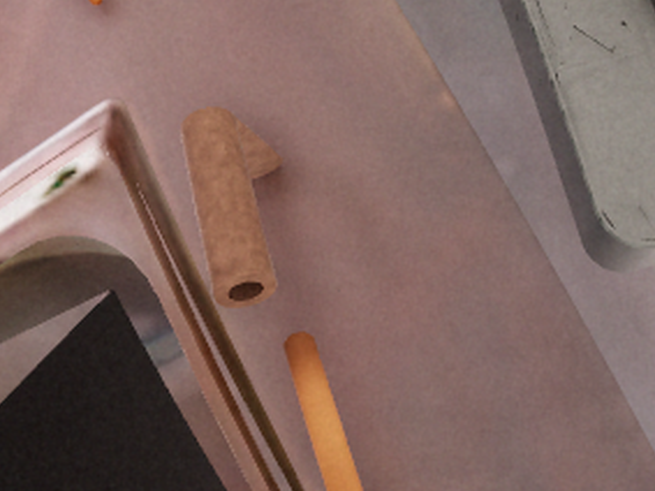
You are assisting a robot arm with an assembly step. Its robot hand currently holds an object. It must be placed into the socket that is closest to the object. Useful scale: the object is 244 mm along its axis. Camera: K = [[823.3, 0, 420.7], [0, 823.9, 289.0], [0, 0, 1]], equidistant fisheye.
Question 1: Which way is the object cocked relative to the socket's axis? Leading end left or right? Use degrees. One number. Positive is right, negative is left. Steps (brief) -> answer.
Leading end at x=297, y=337
30 mm back along its center line: x=337, y=466
If it were straight, that would be at x=334, y=467
The difference has a component of 3.1 px right
At about 4.94 px/mm, that's 3.1 / 4.94 = 0.6 mm
Its tail end leans asin(0.6 / 30) = 1° that way, so its leading end points left
Answer: -1

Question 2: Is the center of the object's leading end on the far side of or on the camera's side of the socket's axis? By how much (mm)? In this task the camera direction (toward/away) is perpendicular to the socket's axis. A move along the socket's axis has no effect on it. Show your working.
Leading end at x=297, y=337, socket at x=245, y=291
Gap along the axis ≈ 10.2 mm
Pushed straight in, it lands at x=286, y=297
Its miss has a component of 15.7 px away from the camera
Scale that way ≈ 2.22 px/mm
Offset = 15.7 / 2.22 = 7.1 mm
Answer: 7.1 mm to the far side

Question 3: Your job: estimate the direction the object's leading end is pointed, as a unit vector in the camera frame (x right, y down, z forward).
[-0.32, -0.85, 0.42]
